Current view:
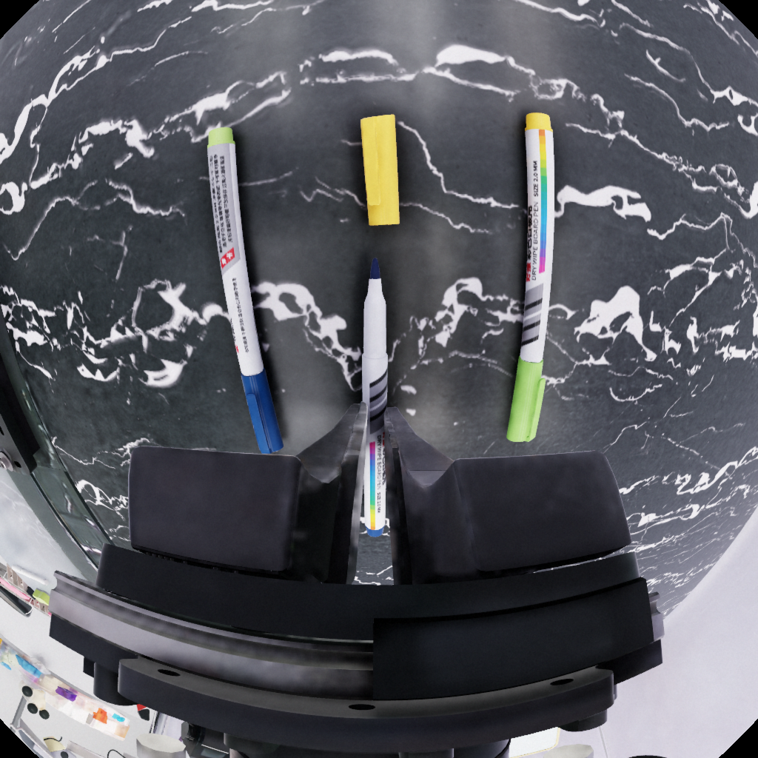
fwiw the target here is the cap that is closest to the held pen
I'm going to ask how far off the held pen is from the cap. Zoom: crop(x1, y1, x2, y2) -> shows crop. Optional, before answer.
crop(320, 190, 460, 330)
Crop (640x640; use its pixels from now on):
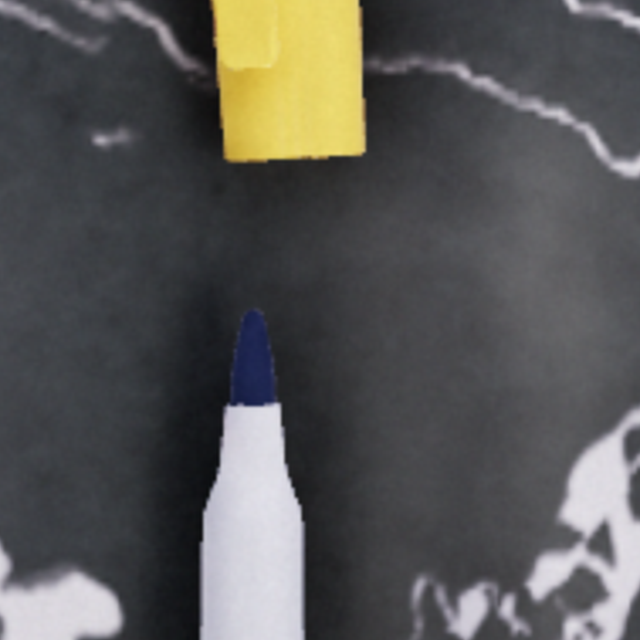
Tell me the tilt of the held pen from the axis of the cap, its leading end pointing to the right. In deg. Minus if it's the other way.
4
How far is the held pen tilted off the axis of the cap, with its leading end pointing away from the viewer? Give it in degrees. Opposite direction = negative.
3
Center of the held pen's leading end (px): (253, 309)
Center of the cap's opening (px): (295, 156)
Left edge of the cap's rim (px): (234, 159)
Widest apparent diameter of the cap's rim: 119 px
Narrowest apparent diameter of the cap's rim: 3 px
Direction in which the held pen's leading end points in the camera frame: [0.01, -0.91, -0.41]
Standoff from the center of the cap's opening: 1.18 cm
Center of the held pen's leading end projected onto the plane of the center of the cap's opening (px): (243, 160)
